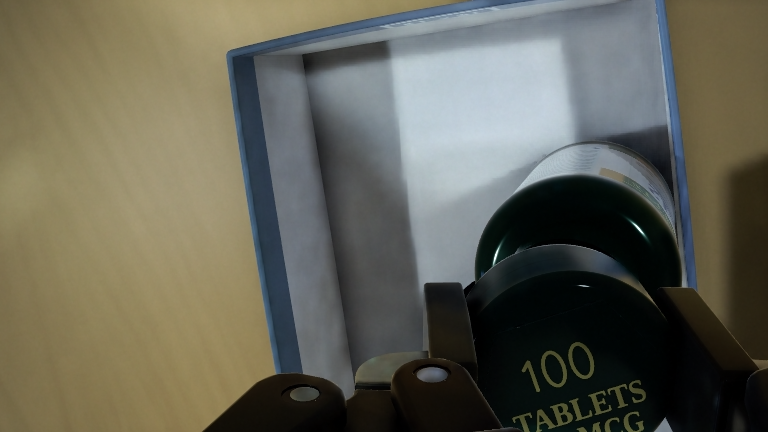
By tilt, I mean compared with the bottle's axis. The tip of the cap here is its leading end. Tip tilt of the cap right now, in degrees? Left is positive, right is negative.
+15°
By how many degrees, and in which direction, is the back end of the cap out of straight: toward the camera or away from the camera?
2°, away from the camera
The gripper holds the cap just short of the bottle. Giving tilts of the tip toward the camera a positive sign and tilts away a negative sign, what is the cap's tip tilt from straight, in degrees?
+2°
